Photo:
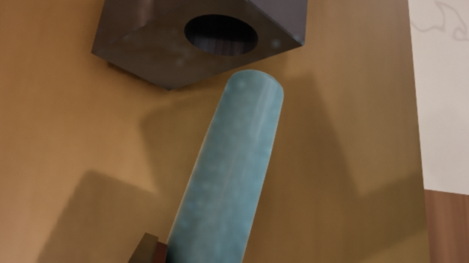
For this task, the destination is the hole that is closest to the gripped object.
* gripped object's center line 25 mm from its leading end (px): x=237, y=147
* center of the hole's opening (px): x=221, y=36
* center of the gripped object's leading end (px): x=257, y=83

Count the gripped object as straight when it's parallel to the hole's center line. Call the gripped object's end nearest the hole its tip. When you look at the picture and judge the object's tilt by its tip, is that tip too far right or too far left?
The tip is too far right.

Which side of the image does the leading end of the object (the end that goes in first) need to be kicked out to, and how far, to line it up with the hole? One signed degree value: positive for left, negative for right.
10°

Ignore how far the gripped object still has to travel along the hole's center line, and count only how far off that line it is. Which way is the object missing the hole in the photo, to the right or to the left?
It's missing it to the right.
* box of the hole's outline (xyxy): [184, 14, 258, 55]

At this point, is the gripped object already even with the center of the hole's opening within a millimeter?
no
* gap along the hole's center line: 16.1 mm
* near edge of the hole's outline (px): x=222, y=14
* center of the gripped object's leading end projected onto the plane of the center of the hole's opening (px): x=261, y=43
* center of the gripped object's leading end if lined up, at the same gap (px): x=215, y=77
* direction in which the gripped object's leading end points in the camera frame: [0.28, -0.85, 0.44]

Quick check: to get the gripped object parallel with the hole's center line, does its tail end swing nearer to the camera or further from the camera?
further
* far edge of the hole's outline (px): x=220, y=55
